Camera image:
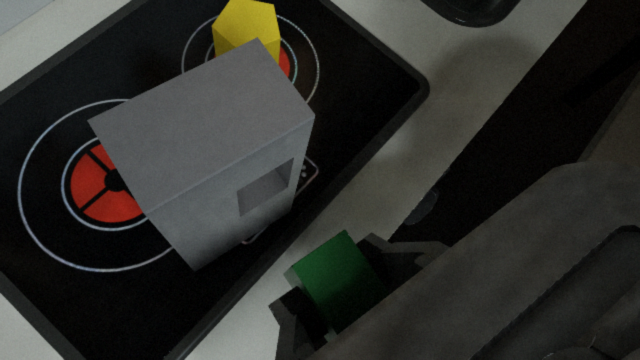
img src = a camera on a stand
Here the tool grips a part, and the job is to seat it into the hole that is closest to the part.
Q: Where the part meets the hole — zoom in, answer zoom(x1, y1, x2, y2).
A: zoom(150, 70, 420, 340)
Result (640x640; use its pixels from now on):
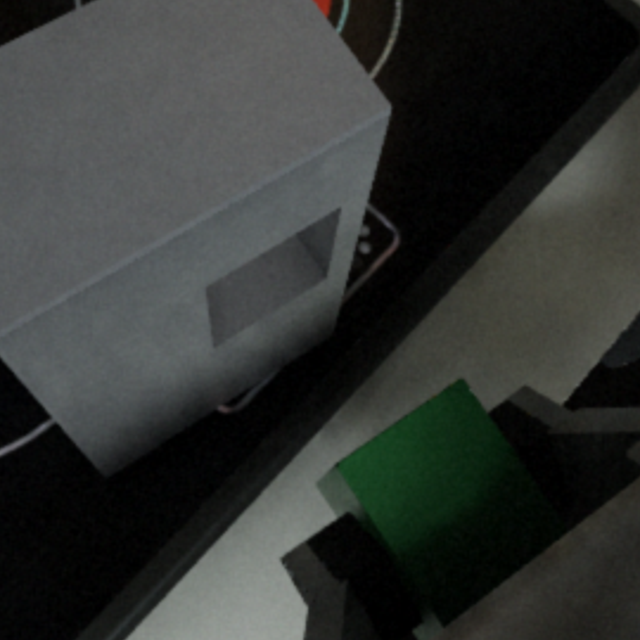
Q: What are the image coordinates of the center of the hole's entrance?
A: (272, 282)
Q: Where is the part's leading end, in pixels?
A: (383, 433)
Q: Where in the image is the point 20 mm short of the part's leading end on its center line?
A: (445, 526)
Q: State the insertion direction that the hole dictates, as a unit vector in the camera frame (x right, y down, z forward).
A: [-0.57, -0.80, 0.20]
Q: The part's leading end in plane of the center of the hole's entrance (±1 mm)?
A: No
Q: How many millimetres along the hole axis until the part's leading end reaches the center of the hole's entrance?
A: 33.8 mm
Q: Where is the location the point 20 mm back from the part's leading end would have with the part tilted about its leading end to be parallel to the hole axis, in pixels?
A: (446, 526)
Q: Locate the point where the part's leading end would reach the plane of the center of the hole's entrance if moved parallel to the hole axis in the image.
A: (281, 285)
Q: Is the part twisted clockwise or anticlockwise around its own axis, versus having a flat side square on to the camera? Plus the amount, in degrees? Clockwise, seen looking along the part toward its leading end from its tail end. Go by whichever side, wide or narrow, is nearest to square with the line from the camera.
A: 10.8° clockwise
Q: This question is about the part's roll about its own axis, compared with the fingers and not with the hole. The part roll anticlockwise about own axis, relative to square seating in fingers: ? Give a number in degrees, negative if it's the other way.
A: 0.7
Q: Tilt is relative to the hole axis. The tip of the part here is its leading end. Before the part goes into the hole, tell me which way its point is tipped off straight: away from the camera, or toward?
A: Toward
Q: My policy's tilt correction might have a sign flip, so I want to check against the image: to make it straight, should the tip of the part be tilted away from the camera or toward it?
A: The tip should be tilted away from the camera.
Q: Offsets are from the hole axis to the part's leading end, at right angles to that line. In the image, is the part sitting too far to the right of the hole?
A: Yes
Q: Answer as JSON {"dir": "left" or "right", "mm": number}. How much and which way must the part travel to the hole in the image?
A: {"dir": "left", "mm": 1.0}
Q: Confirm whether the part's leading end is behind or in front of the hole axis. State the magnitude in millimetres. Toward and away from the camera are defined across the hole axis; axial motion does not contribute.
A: 5.1 mm behind
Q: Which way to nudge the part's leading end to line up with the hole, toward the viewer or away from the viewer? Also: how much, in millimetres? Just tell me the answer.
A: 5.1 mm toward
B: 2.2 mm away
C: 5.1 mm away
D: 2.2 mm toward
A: A
